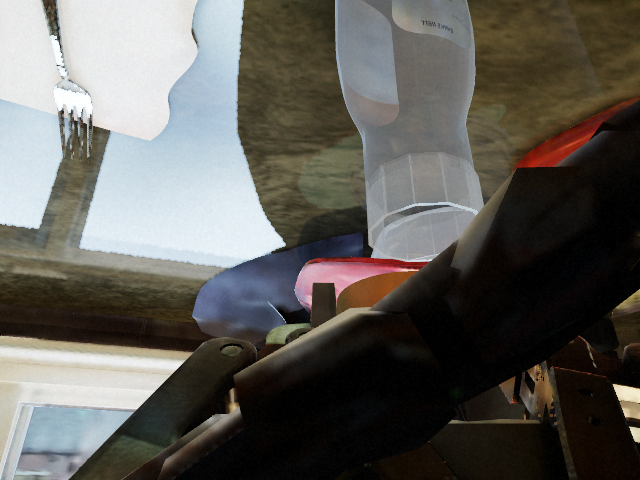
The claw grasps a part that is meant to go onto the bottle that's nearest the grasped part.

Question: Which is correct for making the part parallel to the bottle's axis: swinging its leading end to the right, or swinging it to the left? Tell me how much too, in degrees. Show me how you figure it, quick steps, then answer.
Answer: Leading end at (404, 300)
10 mm back along its center line: (406, 328)
If it were straight, that would be at (406, 328)
The difference has a component of 0.1 px to the left
At about 3.11 px/mm, that's 0.1 / 3.11 = 0.0 mm
Its back end leans asin(0.0 / 10) = 0° that way
Final answer: 0 degrees
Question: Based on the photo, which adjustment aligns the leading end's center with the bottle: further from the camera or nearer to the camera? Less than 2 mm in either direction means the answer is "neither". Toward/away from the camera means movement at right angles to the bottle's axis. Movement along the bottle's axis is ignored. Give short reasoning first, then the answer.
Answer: Leading end at (404, 300), bottle at (426, 234)
Gap along the axis ≈ 22.1 mm
Pushed straight on, it lands at (399, 243)
Its miss has a component of 6.0 px further from the camera
Scale that way ≈ 1.4 px/mm
Offset = 6.0 / 1.4 = 4.3 mm
Final answer: Nearer
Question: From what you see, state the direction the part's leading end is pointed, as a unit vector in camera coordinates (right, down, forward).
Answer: [0.01, -0.87, 0.50]
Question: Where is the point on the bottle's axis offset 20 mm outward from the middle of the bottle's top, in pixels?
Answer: (432, 287)
